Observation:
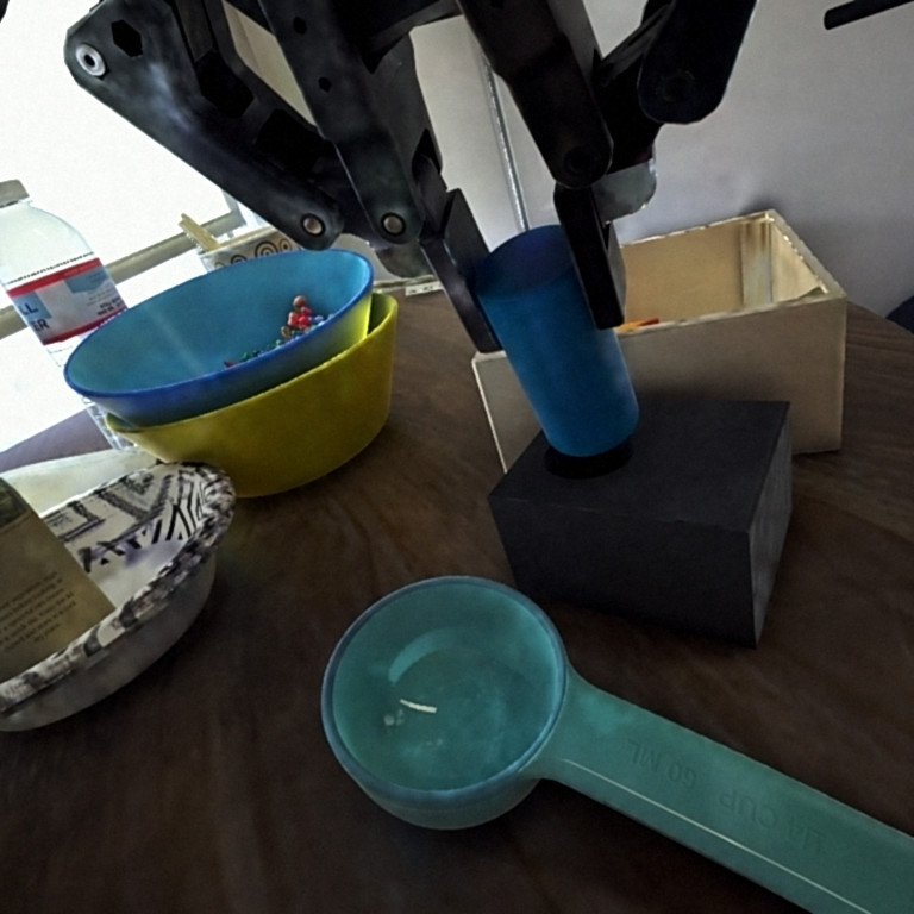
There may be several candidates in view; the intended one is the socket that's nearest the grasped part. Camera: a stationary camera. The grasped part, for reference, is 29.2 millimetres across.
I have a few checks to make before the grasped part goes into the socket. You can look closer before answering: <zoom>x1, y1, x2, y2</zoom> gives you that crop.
<zoom>390, 170, 790, 570</zoom>
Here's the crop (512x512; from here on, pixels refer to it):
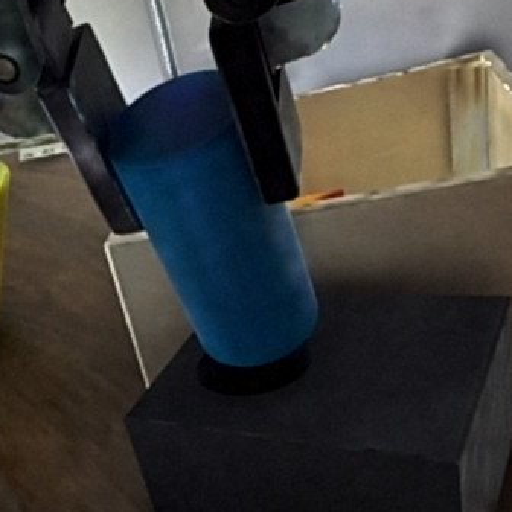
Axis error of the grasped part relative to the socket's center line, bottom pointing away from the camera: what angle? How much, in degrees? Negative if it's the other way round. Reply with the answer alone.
16
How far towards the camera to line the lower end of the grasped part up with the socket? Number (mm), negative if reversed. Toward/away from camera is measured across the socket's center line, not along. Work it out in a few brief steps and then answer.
Bottom at (257, 320), socket at (253, 360)
Gap along the axis ≈ 13.0 mm
Pushed straight in, it lands at (266, 364)
Its miss has a component of 6.4 px towards the camera
Scale that way ≈ 2.11 px/mm
Offset = 6.4 / 2.11 = 3.0 mm
Final answer: -3.0
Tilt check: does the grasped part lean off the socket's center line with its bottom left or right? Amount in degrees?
right, 7°
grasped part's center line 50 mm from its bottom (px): (191, 156)
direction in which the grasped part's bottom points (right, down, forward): [0.42, 0.61, 0.67]
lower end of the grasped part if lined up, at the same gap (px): (244, 317)
